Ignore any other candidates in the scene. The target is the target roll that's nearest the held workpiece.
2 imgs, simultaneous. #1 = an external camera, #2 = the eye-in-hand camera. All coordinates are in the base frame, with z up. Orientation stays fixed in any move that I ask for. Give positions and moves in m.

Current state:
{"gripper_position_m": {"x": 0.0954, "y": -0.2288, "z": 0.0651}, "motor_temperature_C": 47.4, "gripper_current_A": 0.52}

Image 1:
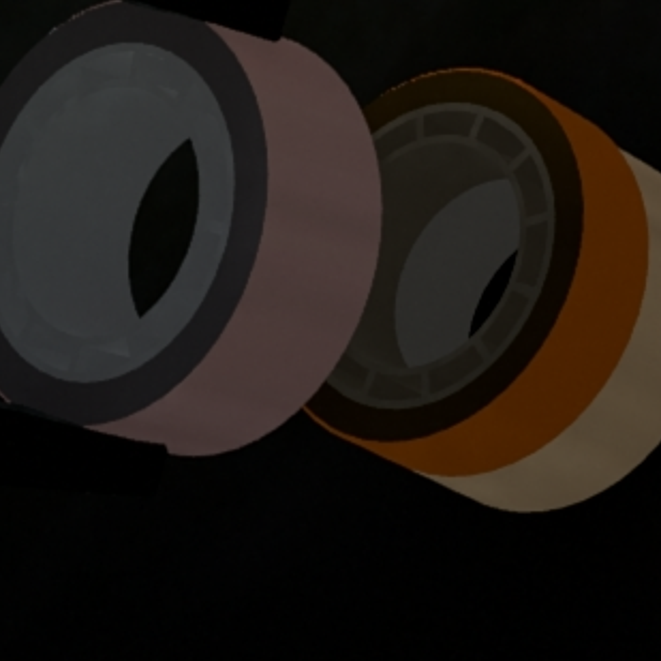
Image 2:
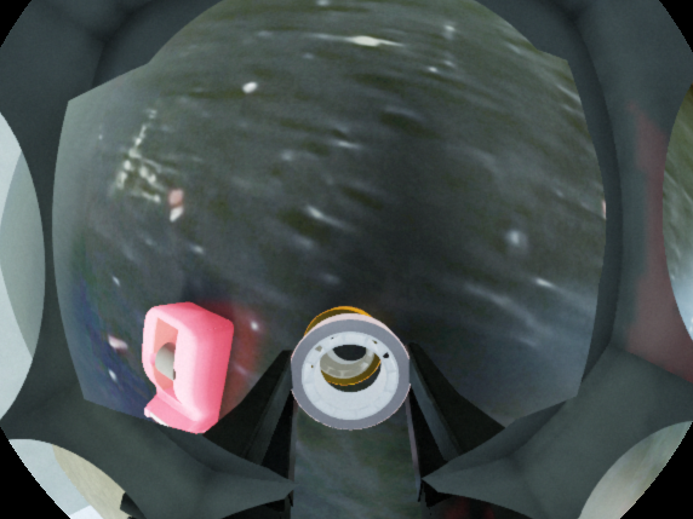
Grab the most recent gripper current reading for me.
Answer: 0.52 A

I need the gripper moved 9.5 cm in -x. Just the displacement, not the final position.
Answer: {"x": -0.0950, "y": 0.0000, "z": 0.0000}
